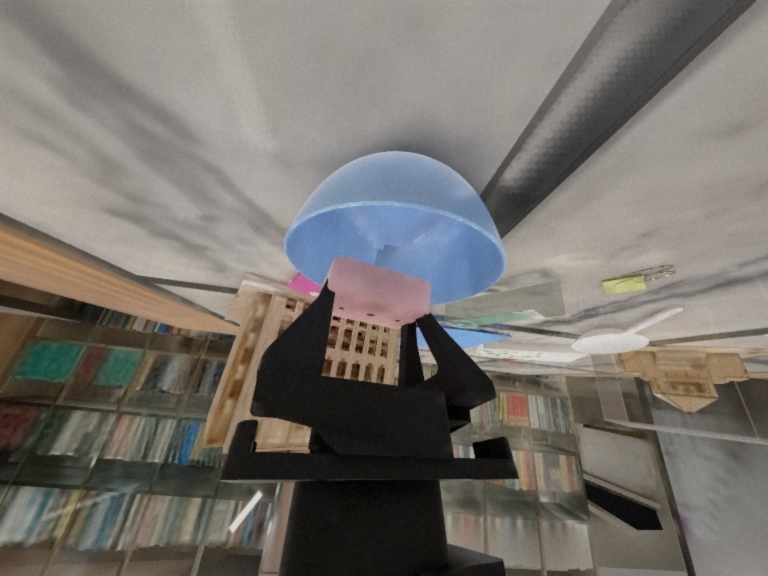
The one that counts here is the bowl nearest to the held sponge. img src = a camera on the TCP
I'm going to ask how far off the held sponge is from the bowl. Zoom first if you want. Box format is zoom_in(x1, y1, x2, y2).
zoom_in(150, 0, 620, 470)
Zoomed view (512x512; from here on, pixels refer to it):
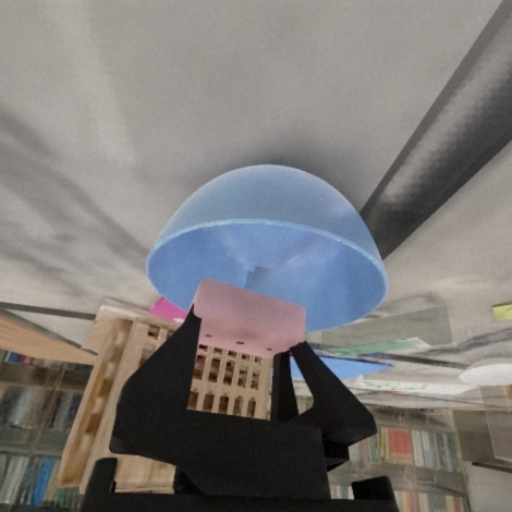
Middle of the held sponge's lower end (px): (244, 305)
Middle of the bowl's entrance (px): (263, 298)
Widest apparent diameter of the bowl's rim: 236 px
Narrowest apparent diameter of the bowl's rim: 107 px
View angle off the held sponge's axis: 64°
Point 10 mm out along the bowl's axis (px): (261, 312)
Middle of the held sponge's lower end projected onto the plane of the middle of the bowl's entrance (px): (246, 291)

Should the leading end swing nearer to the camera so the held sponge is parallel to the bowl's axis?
Yes

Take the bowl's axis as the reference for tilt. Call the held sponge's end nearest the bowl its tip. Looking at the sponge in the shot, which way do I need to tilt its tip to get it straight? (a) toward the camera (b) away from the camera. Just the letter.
a

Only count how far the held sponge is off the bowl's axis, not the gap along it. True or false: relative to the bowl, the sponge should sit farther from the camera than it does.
True

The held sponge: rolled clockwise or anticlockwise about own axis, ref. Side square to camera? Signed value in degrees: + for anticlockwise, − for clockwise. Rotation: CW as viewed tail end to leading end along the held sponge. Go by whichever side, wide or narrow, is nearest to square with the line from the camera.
-17
